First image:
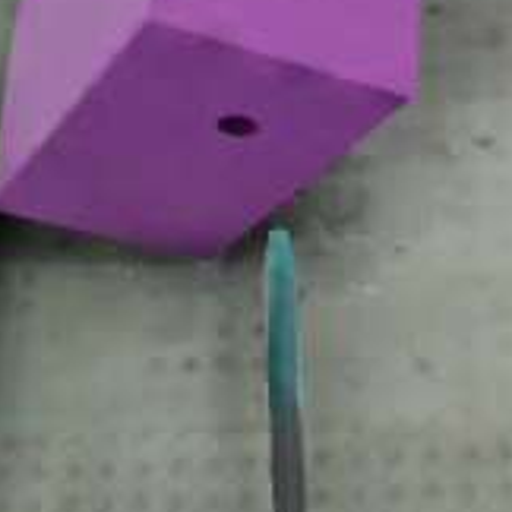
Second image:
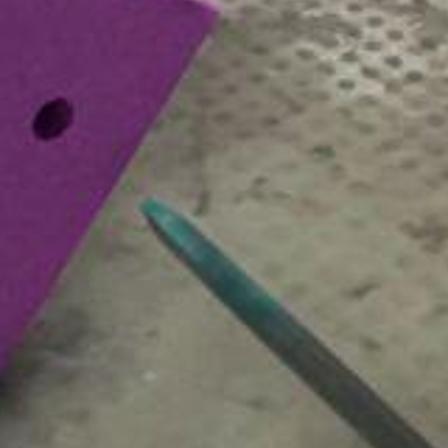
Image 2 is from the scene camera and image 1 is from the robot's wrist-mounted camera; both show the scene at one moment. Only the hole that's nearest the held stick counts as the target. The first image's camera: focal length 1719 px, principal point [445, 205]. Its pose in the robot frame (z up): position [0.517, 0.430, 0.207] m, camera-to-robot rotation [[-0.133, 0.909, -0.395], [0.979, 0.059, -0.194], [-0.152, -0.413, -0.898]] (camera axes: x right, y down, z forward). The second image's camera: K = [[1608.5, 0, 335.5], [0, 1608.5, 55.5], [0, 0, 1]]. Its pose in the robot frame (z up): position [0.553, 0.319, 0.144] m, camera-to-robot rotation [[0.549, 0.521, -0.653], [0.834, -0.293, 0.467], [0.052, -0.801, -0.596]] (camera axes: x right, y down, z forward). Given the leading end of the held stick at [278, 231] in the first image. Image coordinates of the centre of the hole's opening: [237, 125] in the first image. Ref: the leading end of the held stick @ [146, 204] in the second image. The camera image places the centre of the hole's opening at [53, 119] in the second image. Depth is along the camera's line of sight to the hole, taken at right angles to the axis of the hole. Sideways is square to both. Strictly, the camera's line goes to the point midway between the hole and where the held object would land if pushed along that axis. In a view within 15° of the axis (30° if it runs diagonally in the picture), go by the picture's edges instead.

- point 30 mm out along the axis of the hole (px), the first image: [213, 379]
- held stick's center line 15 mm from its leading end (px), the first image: [283, 361]
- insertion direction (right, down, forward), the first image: [0.03, -0.91, 0.41]
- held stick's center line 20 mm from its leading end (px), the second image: [279, 330]
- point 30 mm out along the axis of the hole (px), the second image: [228, 291]
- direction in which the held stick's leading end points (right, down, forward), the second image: [-0.68, -0.55, 0.48]
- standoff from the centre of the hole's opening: 10.6 mm
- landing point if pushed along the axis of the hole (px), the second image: [89, 149]
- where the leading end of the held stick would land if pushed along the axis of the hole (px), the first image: [285, 147]

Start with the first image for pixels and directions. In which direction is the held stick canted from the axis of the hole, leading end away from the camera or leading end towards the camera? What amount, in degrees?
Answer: 5.1° towards

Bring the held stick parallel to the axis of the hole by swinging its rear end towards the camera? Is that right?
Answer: yes

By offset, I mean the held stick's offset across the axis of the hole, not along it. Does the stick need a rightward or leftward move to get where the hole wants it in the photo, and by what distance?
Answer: Leftward, 5.6 mm

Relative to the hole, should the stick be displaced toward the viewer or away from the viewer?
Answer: Toward the viewer

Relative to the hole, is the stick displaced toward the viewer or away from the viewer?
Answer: Away from the viewer

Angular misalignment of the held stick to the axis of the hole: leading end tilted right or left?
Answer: left

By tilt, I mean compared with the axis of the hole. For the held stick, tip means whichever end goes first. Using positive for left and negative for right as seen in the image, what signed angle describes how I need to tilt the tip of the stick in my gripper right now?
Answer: -6.6°
